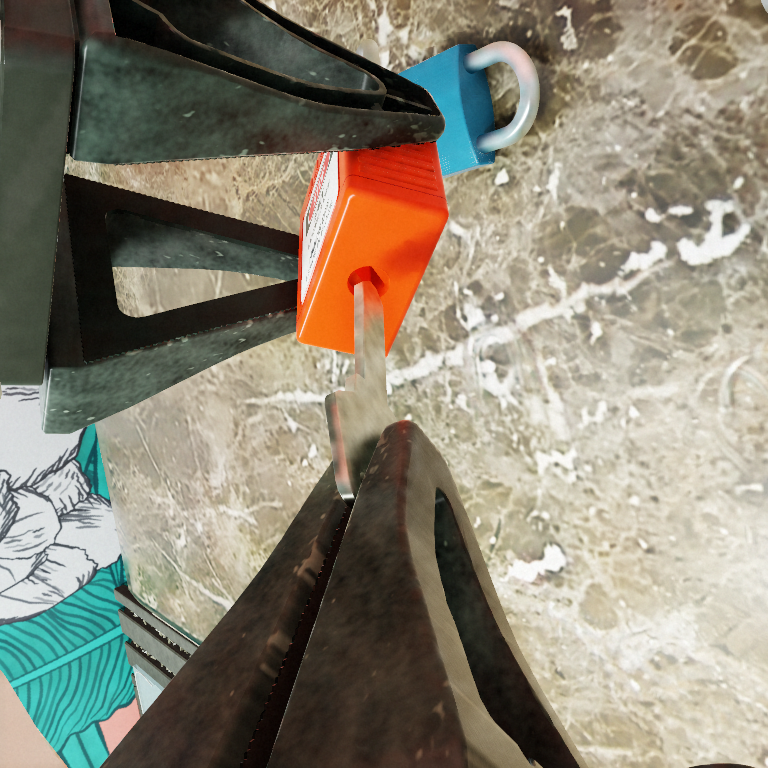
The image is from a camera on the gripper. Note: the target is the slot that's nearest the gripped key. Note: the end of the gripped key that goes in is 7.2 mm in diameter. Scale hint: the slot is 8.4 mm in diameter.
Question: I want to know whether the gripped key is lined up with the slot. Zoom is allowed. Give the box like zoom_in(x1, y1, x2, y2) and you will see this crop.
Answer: zoom_in(280, 190, 520, 430)
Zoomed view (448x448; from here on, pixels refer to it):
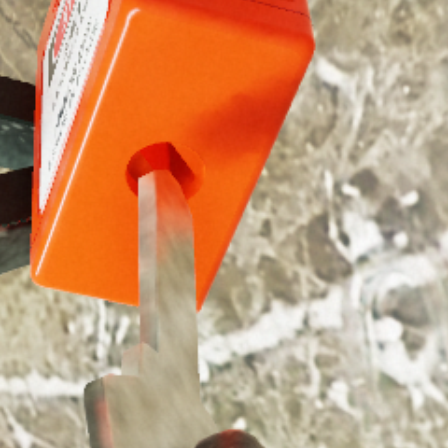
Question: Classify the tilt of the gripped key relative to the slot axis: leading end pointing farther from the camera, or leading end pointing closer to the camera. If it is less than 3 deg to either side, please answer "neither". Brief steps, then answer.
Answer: If it were straight, the gripped key would be seen about 38° from end-on
It's seen about 38° from end-on
Its back end leans 38 - 38 = 0°
Answer: neither
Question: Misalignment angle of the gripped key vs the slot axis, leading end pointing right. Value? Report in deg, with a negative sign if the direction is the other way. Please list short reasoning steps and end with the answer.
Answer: Leading end at (165, 181)
30 mm back along its center line: (170, 390)
If it were straight, that would be at (178, 392)
The difference has a component of 7.7 px left
At about 11.3 px/mm, that's 7.7 / 11.3 = 0.7 mm
Its back end leans asin(0.7 / 30) = 1° that way, so its leading end points right
Answer: 1
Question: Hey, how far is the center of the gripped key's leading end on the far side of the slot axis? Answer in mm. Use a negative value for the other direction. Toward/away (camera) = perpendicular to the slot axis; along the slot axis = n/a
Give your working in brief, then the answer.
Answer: Leading end at (165, 181), slot at (165, 174)
Gap along the axis ≈ 4.8 mm
Pushed straight in, it lands at (163, 152)
Its miss has a component of 22.0 px closer to the camera
Scale that way ≈ 7.66 px/mm
Offset = 22.0 / 7.66 = 2.9 mm
Answer: -2.9
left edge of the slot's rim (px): (125, 176)
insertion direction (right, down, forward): [-0.05, -0.70, 0.71]
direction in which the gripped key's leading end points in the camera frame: [-0.03, -0.70, 0.72]
